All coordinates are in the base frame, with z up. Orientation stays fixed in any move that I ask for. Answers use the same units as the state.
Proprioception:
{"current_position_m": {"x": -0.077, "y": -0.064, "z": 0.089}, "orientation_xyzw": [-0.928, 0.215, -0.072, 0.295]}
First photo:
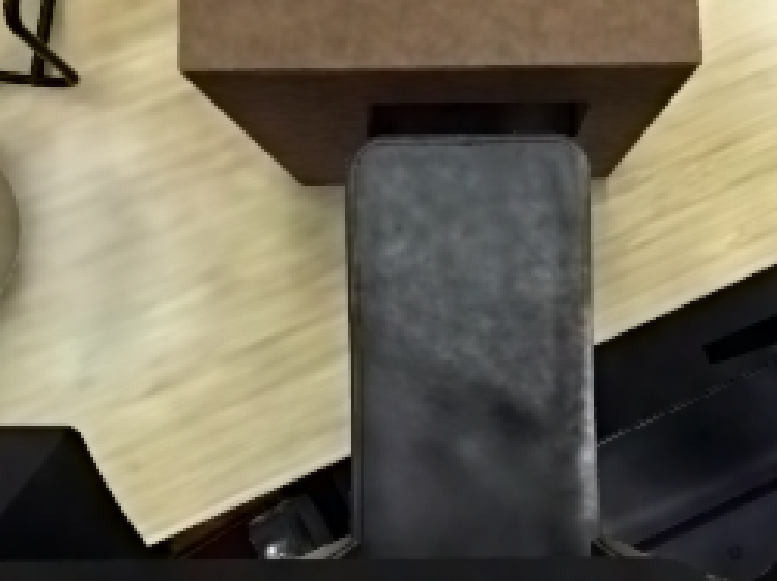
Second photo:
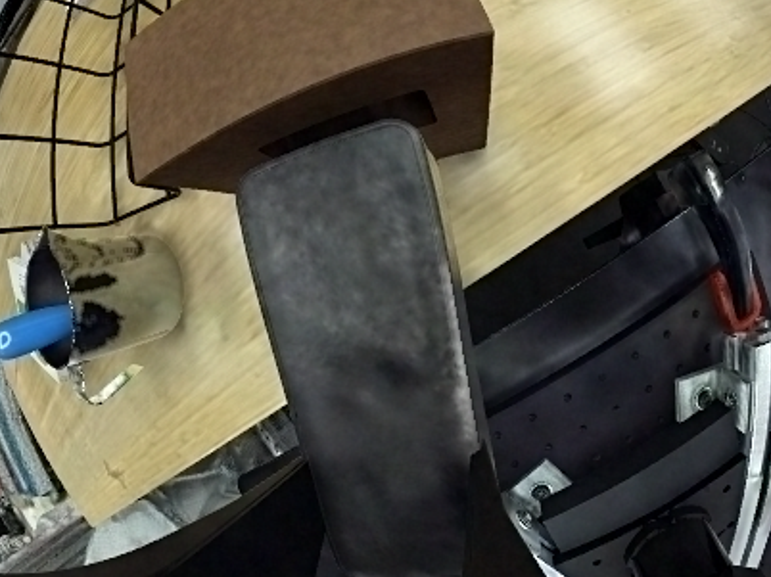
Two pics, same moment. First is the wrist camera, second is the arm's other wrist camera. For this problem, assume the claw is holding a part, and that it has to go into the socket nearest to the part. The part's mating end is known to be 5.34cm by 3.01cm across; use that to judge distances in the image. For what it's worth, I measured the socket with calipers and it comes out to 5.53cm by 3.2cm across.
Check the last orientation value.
[-0.928, 0.215, -0.072, 0.295]
